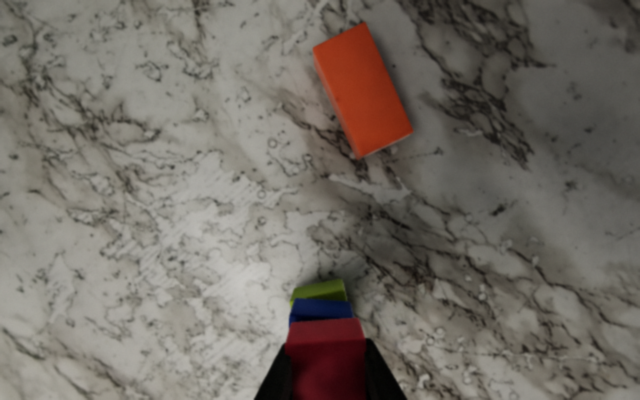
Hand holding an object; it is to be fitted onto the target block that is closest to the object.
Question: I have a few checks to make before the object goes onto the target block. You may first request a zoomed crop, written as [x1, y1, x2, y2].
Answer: [270, 270, 400, 400]
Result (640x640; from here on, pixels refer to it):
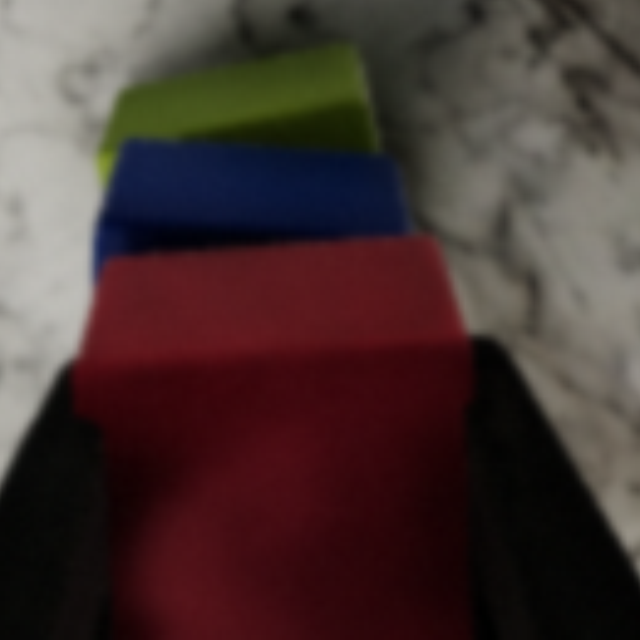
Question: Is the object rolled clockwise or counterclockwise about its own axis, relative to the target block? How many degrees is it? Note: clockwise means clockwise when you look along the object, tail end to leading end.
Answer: counterclockwise, 7.8 deg
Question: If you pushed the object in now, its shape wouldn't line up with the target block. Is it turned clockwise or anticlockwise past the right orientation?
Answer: It's turned anticlockwise past it.
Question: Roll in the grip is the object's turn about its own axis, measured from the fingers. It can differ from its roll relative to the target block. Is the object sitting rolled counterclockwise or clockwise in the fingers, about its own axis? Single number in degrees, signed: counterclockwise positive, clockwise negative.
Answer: +0.8
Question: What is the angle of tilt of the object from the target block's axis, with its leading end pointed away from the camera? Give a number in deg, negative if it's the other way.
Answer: +3.9
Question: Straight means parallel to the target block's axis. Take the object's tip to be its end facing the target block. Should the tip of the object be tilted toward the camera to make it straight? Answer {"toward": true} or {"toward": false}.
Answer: {"toward": true}
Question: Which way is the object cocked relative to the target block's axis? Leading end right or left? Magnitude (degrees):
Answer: left, 0.6 deg
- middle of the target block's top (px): (247, 384)
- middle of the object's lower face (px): (283, 406)
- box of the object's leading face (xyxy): [101, 228, 467, 585]
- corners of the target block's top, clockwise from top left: (91, 217), (420, 239), (402, 550), (79, 525)
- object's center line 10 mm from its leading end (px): (285, 496)
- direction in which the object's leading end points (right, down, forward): [0.02, 0.02, 1.00]
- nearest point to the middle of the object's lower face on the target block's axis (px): (246, 408)
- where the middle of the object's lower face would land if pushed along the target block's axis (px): (283, 383)
